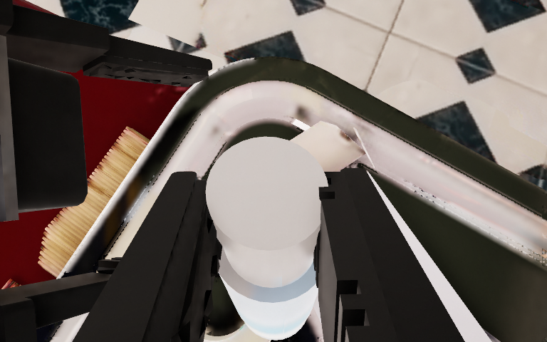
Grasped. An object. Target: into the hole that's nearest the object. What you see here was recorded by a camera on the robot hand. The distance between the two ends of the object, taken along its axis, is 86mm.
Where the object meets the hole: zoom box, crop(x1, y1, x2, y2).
crop(150, 62, 430, 342)
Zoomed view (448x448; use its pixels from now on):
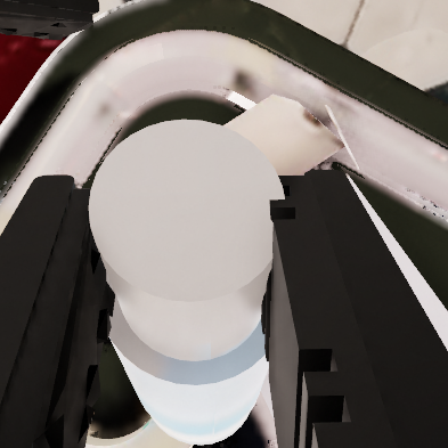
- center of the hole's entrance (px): [106, 379]
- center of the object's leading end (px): [198, 385]
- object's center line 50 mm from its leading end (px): [193, 316]
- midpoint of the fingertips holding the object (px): [190, 250]
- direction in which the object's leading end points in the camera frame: [0.01, 0.43, 0.90]
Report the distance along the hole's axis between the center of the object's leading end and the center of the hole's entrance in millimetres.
Can't tell exactly from nearly end-on: about 15 to 33 mm. A look from the side would help.
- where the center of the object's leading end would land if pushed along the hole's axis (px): [192, 382]
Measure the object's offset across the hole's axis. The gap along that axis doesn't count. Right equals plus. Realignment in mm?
-19.1 mm
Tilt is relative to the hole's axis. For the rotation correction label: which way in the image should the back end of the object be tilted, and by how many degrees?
Right, 3.7°
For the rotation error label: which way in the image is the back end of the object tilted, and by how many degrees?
Left, 3.7°
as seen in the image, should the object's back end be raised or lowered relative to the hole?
it should be lowered.
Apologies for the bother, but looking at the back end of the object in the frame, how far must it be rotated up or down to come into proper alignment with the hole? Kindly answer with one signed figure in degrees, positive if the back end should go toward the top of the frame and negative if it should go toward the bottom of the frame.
-11.4°
